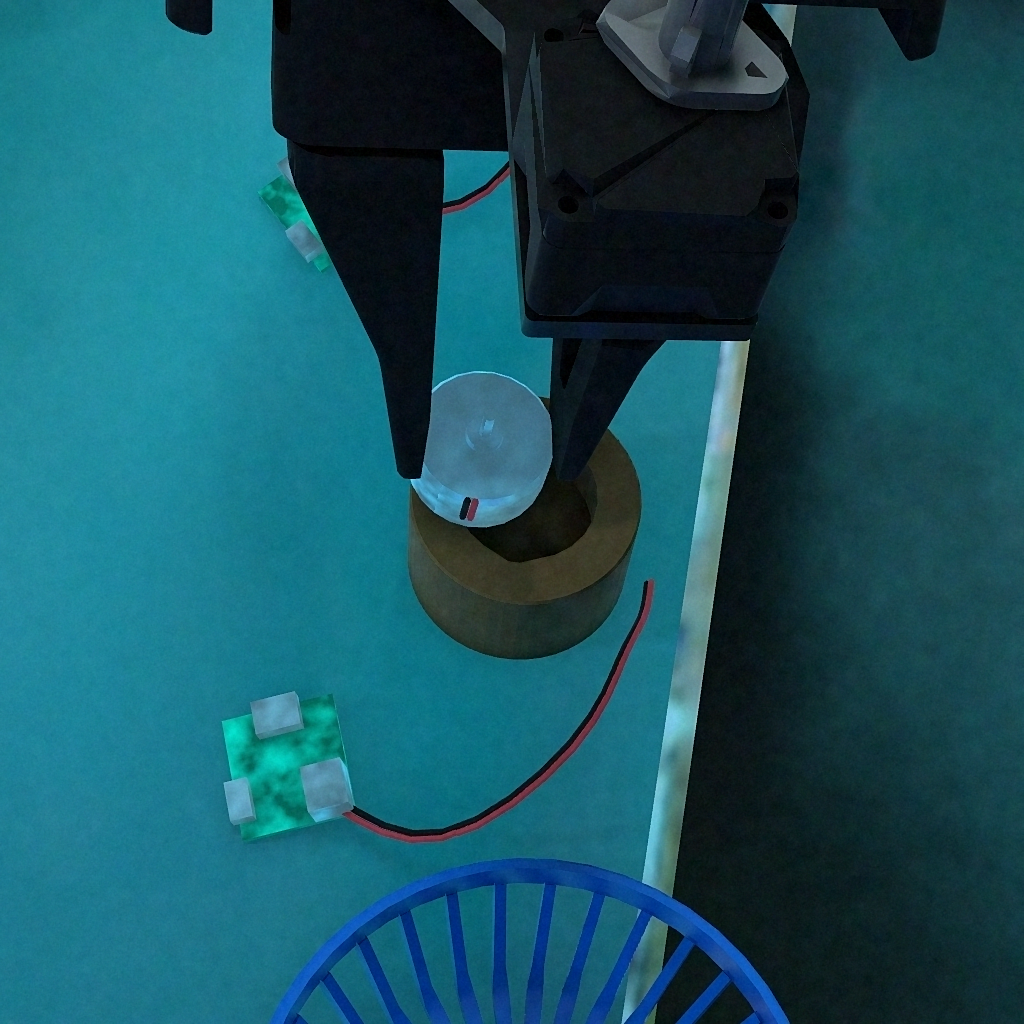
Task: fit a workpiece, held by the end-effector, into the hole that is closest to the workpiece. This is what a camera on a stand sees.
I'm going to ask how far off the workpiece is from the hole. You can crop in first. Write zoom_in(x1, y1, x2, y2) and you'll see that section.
zoom_in(260, 300, 730, 770)
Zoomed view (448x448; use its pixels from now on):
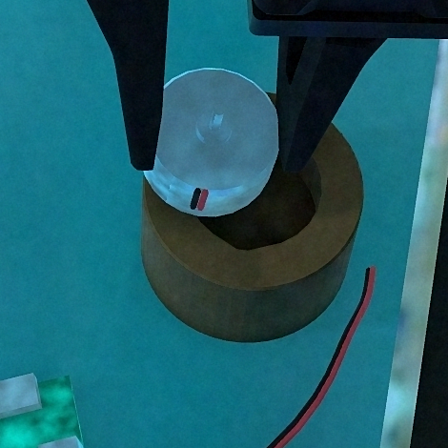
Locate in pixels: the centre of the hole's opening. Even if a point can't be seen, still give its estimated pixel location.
[253, 187]
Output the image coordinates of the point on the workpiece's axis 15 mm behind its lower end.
[215, 122]
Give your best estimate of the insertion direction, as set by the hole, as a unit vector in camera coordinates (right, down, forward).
[-0.06, 0.43, 0.90]
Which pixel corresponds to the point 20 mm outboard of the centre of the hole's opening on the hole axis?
[261, 136]
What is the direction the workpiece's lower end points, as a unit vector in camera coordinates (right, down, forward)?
[-0.12, 0.33, 0.94]
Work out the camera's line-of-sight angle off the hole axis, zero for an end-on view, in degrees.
26.0
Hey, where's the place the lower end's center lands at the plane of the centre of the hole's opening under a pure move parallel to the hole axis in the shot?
[205, 169]
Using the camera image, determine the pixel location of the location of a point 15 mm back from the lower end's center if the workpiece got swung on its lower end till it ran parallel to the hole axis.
[210, 114]
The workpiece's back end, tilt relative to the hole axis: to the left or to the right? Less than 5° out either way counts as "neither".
neither
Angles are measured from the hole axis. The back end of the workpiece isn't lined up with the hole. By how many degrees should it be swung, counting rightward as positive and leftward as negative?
-4.0°
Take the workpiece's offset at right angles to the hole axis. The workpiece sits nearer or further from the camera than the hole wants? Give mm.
Further, 2.4 mm.
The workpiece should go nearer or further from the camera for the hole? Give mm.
Nearer, 2.4 mm.
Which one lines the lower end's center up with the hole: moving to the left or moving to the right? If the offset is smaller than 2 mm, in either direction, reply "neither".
Right
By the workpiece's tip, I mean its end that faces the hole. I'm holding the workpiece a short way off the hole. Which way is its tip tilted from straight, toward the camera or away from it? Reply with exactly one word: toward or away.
away
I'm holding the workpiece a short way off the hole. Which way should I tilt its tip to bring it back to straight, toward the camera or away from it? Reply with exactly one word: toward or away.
toward
